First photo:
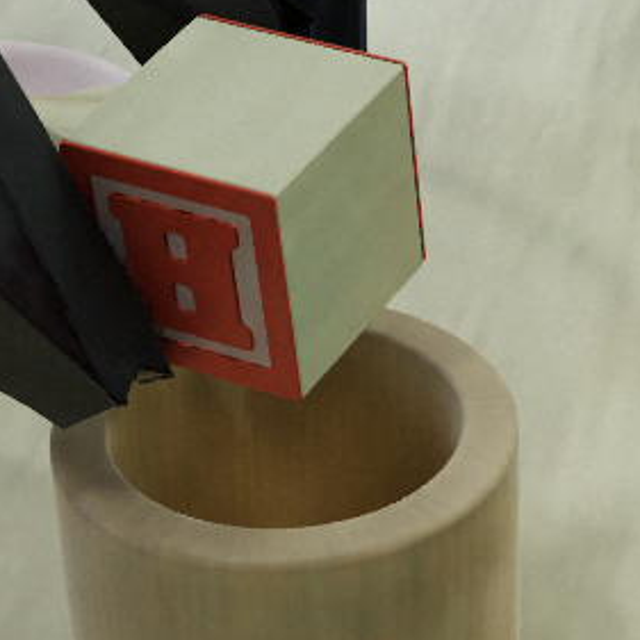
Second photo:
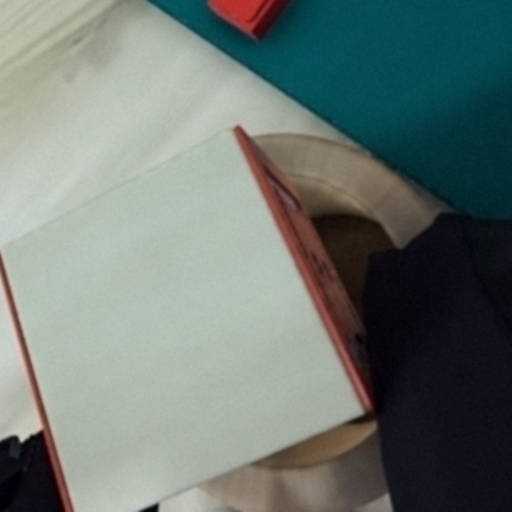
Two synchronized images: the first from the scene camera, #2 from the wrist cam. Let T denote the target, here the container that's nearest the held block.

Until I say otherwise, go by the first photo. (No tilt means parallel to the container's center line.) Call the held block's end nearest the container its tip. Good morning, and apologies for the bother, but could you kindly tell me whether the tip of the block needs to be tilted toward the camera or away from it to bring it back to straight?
Toward
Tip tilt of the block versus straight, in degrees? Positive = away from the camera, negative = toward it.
+4°
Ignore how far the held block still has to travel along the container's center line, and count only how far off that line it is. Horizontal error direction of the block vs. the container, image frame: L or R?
L
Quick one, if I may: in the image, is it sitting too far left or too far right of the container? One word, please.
left
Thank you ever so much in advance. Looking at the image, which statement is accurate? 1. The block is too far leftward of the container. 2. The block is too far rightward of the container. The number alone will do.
1
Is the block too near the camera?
No
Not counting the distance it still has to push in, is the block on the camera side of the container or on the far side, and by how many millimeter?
On the far side, 1.2 mm.
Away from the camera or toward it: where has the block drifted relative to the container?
Away from it
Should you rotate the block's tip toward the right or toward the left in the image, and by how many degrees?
Toward the left, 4°
